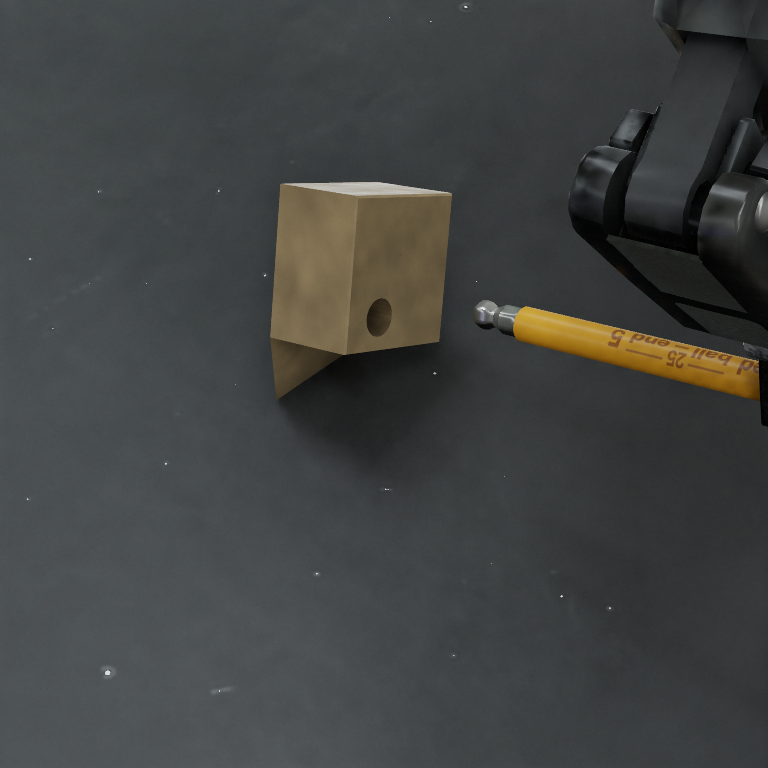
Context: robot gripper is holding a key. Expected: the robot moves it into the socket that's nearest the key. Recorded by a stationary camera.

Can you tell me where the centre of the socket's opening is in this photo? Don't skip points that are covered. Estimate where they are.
[379, 317]

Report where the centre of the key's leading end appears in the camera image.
[478, 312]

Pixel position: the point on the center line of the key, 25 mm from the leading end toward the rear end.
[575, 336]

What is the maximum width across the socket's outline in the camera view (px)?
39

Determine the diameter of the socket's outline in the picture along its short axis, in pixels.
25

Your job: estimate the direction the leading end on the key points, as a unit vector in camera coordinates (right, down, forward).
[-0.80, -0.23, 0.55]

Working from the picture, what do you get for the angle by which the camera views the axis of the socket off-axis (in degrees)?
51

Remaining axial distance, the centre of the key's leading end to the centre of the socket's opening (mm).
31.1 mm

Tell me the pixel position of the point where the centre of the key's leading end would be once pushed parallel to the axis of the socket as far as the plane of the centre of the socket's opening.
[372, 291]

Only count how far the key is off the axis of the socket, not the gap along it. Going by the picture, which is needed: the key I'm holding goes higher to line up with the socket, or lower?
lower

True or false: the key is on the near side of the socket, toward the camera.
True

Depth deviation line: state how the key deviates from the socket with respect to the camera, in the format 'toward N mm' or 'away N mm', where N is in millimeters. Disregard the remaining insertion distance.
toward 4.6 mm

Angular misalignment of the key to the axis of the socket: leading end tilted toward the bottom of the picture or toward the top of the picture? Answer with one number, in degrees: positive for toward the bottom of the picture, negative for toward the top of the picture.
-2

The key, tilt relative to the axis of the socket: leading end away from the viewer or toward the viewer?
Toward

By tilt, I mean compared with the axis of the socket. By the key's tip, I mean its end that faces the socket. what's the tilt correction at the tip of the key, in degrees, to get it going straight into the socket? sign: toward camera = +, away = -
-4°

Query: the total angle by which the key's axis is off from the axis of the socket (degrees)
5

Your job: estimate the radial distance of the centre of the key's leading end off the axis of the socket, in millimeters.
7.4
